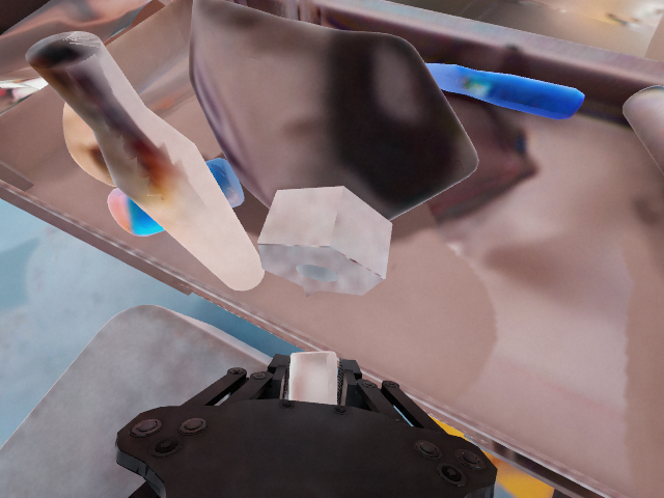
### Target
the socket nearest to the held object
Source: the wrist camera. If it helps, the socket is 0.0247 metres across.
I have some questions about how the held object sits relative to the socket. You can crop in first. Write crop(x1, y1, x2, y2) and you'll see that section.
crop(280, 210, 520, 450)
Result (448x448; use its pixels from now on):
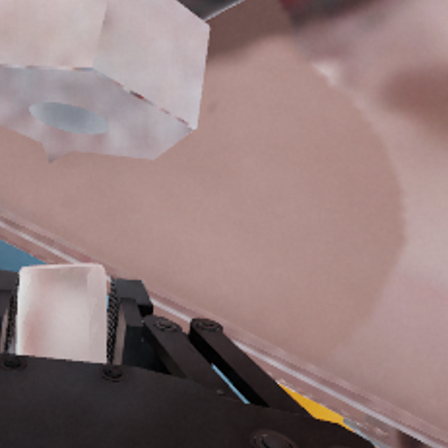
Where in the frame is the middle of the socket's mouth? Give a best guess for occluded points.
(69, 119)
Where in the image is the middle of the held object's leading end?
(61, 265)
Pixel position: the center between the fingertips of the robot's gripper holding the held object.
(63, 299)
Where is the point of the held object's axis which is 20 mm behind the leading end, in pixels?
(62, 347)
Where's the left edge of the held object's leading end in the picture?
(17, 267)
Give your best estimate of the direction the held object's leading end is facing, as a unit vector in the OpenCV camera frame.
[-0.03, -0.94, 0.33]
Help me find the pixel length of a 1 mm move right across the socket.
3.3
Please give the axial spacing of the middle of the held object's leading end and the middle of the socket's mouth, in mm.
40.3 mm
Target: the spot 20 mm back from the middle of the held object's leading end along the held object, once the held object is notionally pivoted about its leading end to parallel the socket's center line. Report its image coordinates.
(43, 346)
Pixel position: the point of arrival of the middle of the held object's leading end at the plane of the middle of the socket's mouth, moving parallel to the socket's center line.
(92, 130)
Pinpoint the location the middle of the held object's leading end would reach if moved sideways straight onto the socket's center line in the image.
(34, 258)
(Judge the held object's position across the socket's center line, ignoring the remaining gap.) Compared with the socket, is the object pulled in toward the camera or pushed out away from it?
Pushed out
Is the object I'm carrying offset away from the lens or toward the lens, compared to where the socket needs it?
It's offset away from the lens.
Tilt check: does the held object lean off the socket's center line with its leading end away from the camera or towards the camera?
Towards
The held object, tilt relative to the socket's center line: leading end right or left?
Left
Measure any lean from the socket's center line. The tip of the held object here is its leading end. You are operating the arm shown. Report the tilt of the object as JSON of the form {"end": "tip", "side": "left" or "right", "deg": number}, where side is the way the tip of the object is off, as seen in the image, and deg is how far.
{"end": "tip", "side": "left", "deg": 14}
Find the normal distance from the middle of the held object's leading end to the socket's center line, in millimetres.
9.7 mm
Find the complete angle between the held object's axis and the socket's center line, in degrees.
15°
